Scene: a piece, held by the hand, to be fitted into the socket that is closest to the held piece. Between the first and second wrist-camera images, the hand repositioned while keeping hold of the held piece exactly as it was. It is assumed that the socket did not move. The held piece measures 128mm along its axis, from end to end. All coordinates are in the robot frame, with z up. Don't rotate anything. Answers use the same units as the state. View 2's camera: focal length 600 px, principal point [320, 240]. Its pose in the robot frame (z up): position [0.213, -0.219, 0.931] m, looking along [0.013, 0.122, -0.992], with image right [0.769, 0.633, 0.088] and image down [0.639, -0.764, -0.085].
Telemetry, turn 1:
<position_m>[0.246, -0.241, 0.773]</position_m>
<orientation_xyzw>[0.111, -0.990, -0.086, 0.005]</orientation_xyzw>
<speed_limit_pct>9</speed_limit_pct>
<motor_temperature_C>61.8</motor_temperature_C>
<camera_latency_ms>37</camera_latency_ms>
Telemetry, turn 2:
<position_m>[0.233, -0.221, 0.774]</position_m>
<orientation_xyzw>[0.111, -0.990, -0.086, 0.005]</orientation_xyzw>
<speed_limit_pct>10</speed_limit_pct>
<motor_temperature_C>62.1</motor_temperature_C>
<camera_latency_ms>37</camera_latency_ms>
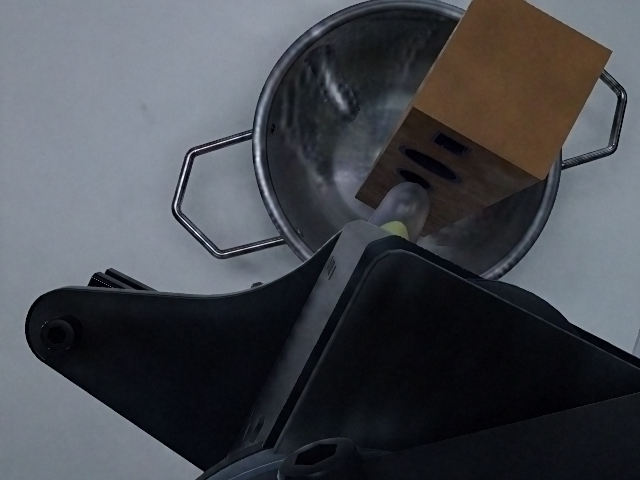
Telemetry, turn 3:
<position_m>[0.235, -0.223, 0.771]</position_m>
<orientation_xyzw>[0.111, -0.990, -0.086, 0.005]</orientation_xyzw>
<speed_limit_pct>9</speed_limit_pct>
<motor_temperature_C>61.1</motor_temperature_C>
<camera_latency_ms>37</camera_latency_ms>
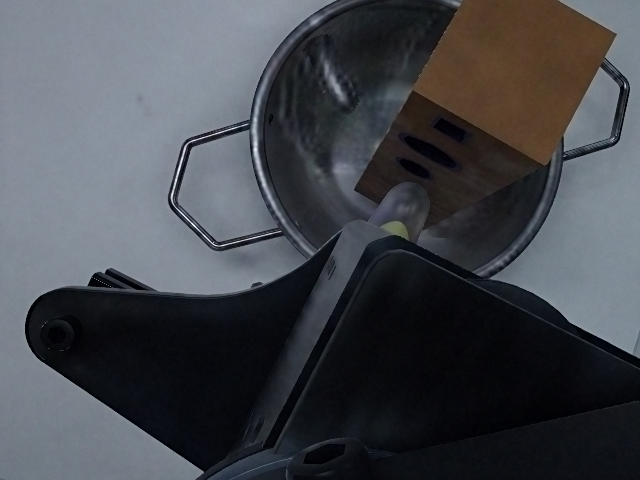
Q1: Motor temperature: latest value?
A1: 61.1 C
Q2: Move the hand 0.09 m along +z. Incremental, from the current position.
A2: [0.000, 0.000, 0.090]
